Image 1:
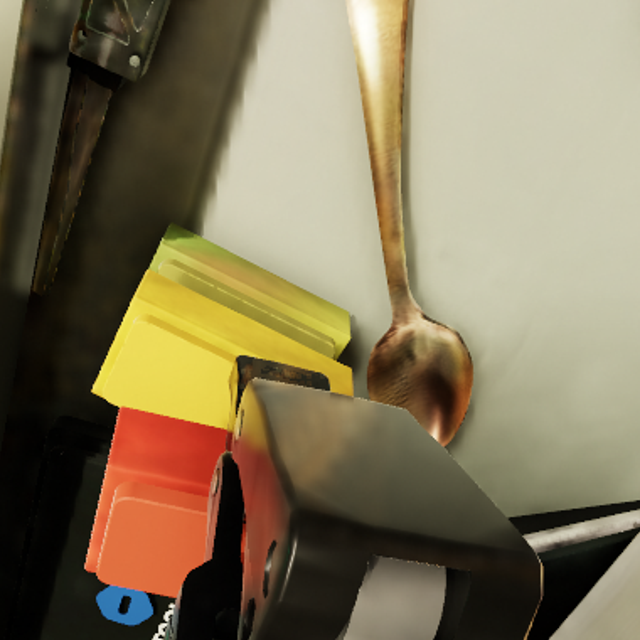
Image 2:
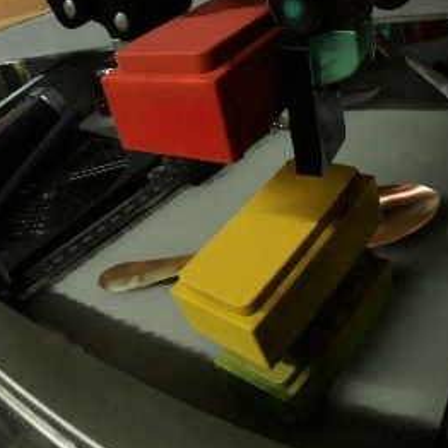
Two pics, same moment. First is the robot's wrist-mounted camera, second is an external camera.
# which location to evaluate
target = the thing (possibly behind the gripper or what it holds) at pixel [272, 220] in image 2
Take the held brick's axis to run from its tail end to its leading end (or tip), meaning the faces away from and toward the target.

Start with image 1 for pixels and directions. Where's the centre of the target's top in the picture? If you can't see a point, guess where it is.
(218, 407)
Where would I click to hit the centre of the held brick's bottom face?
(247, 489)
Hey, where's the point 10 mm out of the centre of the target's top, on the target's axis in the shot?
(213, 427)
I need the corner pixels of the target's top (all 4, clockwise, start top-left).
(135, 315), (342, 415), (291, 488), (97, 398)
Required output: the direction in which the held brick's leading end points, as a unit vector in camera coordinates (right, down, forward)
[0.05, -0.66, 0.75]
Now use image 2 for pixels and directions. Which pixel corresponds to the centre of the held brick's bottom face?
(242, 96)
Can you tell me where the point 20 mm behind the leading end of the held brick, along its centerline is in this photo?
(227, 24)
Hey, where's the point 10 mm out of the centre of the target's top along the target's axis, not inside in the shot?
(263, 193)
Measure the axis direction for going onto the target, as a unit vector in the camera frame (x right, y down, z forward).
[0.34, 0.83, 0.43]
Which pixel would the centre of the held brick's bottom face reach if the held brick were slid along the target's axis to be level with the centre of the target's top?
(278, 196)
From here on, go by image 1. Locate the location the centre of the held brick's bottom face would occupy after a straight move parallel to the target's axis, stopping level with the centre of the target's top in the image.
(258, 407)
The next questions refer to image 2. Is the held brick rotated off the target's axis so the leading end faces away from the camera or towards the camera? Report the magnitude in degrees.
Towards, 1°
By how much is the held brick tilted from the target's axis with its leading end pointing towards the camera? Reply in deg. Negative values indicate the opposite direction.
1
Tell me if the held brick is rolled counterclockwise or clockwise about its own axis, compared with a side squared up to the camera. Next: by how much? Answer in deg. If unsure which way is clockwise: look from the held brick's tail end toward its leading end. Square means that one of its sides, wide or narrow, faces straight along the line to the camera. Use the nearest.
Clockwise, 34°
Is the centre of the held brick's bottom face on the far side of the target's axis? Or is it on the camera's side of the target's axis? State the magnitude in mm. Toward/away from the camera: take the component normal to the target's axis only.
Far side, 9.9 mm
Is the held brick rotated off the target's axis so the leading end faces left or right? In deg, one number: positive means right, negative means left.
-8
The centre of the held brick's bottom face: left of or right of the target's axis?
Right
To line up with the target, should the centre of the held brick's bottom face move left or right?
Left
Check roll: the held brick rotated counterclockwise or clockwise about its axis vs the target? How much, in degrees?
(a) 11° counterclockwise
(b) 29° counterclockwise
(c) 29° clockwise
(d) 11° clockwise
a
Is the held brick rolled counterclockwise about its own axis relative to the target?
Yes
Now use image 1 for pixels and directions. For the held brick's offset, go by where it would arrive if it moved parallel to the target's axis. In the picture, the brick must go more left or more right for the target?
More left
